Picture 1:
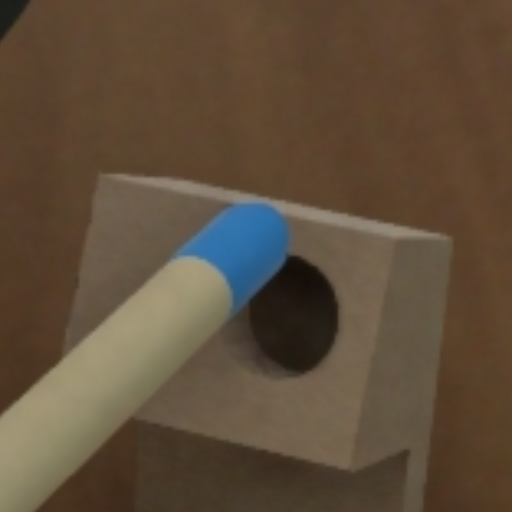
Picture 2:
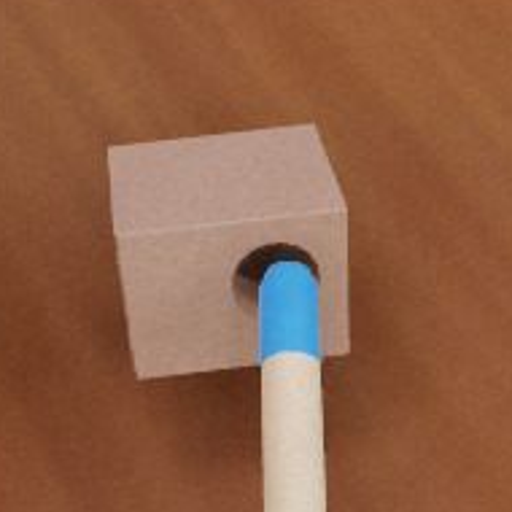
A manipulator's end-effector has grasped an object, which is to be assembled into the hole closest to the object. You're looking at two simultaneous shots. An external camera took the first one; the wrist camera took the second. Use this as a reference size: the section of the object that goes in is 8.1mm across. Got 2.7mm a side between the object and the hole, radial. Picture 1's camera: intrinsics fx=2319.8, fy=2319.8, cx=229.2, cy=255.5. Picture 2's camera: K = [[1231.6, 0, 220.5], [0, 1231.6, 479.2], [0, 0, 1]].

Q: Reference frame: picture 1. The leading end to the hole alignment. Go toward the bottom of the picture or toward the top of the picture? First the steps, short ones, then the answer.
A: Leading end at [262, 229], hole at [277, 316]
Gap along the axis ≈ 13.8 mm
Pushed straight in, it lands at [297, 229]
Its miss has a component of 86.9 px toward the top of the picture
Scale that way ≈ 9.48 px/mm
Offset = 86.9 / 9.48 = 9.2 mm
Final answer: Down
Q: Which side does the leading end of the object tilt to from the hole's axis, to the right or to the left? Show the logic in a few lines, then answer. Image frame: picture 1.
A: Leading end at [262, 229]
30 mm back along its center line: [117, 368]
If it were straight, that would be at [172, 228]
The difference has a component of 67.7 px to the left
At about 10.77 px/mm, that's 67.7 / 10.77 = 6.3 mm
Its rear end leans asin(6.3 / 30) = 12° that way, so its leading end points to the right
Final answer: Right
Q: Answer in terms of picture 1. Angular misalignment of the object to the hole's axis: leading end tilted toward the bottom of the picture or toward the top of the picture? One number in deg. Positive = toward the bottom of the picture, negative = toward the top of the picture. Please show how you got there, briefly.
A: Leading end at [262, 229]
30 mm back along its center line: [117, 368]
If it were straight, that would be at [172, 228]
The difference has a component of 142.0 px toward the bottom of the picture
At about 11.32 px/mm, that's 142.0 / 11.32 = 12.5 mm
Its rear end leans asin(12.5 / 30) = 25° that way, so its leading end points toward the top of the picture
Final answer: -25
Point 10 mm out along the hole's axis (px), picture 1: [252, 319]
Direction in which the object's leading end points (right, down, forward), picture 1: [0.45, -0.42, 0.79]
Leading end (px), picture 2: [287, 273]
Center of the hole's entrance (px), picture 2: [276, 283]
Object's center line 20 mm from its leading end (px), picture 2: [291, 403]
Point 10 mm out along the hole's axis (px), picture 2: [285, 318]
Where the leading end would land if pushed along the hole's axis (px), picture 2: [274, 226]
